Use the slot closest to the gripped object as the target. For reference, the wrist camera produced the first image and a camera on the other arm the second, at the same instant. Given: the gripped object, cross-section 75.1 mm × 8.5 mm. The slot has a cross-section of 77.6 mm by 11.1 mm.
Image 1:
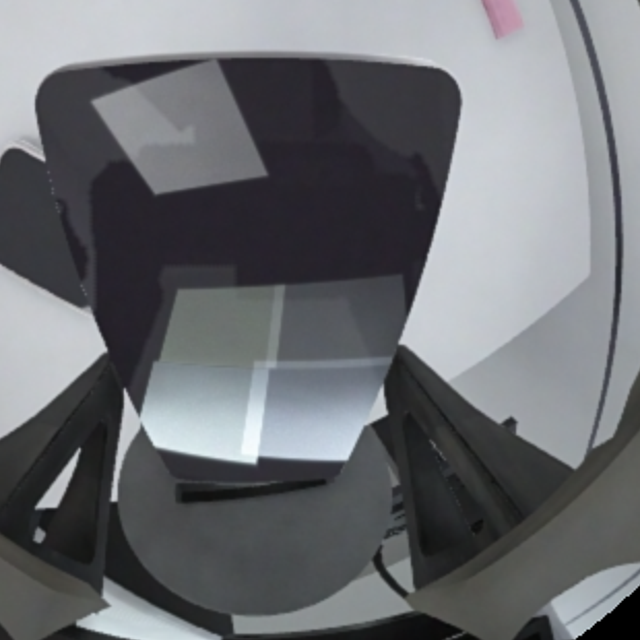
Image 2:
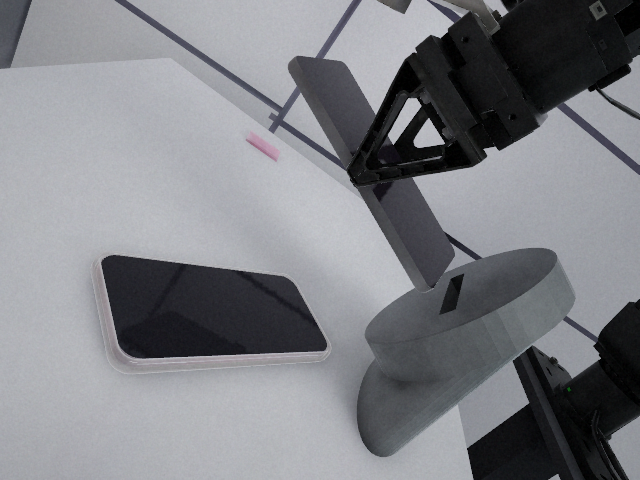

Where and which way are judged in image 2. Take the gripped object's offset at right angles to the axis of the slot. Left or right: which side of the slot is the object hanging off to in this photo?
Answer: left

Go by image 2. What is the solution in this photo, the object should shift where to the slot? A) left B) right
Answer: B

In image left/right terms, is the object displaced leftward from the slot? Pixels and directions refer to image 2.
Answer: Yes

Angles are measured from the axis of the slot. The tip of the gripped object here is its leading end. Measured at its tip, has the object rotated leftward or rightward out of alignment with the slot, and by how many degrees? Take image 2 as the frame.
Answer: Rightward, 3.5°
